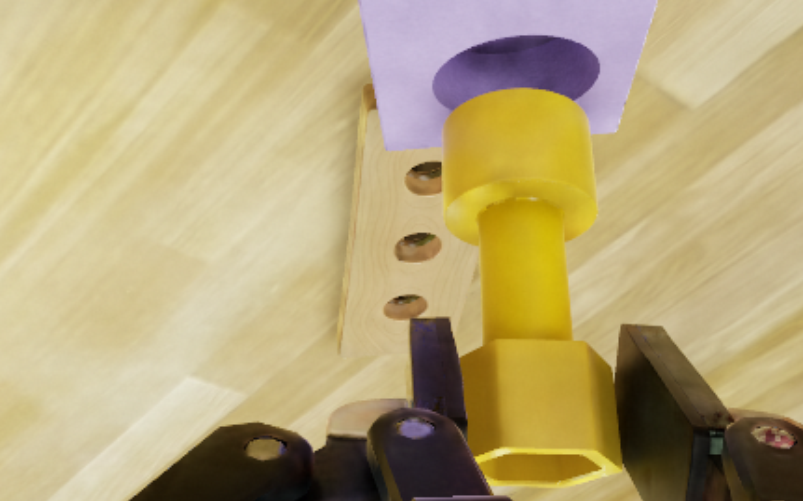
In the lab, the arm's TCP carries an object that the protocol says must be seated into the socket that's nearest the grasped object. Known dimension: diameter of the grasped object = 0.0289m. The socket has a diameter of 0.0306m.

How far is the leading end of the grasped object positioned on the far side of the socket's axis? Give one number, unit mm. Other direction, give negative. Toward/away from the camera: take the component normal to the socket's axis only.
15.9
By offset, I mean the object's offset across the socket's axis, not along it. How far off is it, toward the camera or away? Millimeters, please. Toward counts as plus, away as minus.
-15.9 mm
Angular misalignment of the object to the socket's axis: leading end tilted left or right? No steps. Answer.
right
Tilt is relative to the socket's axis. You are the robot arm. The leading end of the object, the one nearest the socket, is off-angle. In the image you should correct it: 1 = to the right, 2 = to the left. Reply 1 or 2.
2
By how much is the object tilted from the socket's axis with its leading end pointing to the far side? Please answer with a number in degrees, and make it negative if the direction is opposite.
7
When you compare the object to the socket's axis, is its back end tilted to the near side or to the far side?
near side
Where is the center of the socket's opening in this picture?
[515, 80]
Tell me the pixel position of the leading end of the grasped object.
[514, 129]
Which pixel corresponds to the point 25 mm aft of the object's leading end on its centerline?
[521, 243]
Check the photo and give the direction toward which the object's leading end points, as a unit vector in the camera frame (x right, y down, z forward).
[0.03, -0.87, 0.49]
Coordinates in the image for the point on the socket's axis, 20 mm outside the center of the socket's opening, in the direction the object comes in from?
[527, 181]
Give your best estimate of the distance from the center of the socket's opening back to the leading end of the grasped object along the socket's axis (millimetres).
2.1
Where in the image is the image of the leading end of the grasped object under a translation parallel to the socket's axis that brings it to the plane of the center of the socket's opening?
[513, 120]
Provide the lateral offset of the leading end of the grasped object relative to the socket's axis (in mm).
15.9
